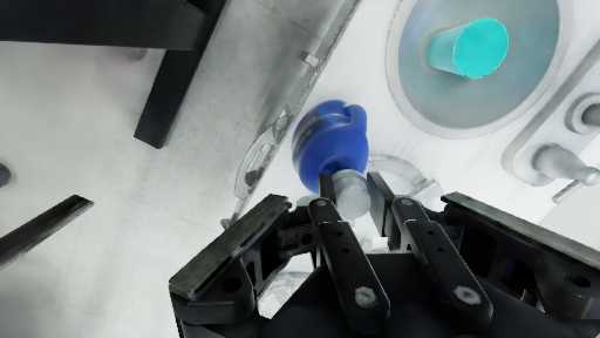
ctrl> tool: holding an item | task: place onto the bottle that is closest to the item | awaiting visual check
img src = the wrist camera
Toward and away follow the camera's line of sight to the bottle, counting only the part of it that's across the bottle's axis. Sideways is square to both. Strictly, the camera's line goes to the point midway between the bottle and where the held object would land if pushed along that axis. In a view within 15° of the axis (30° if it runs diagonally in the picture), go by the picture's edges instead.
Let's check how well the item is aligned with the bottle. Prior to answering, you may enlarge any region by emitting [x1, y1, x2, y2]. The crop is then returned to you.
[280, 130, 400, 250]
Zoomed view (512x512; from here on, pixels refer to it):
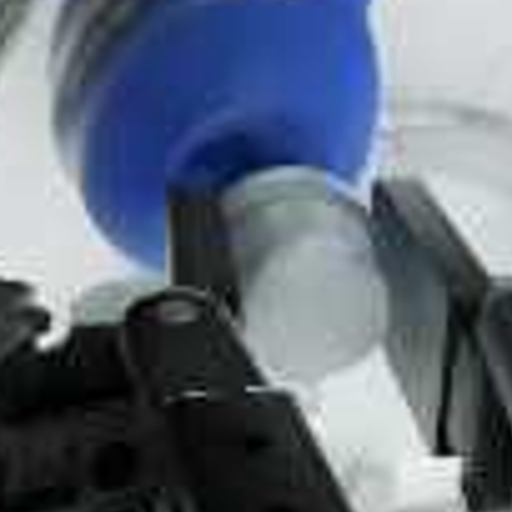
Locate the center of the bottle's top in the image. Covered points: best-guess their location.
[248, 208]
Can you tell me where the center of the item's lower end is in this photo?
[287, 244]
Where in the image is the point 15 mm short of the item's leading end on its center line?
[305, 286]
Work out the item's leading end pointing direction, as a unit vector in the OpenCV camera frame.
[0.00, -0.31, 0.95]
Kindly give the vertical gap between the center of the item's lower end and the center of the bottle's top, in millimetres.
4.1
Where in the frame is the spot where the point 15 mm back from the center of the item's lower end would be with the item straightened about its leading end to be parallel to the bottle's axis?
[307, 293]
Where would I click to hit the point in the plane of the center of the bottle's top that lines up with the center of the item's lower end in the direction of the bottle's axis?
[282, 232]
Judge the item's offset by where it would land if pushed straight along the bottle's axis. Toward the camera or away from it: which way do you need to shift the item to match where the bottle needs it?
Toward
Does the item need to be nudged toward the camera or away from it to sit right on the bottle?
Toward it
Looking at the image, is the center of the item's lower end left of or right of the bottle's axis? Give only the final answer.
Right
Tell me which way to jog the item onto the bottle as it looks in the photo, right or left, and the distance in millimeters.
Left, 3.3 millimeters
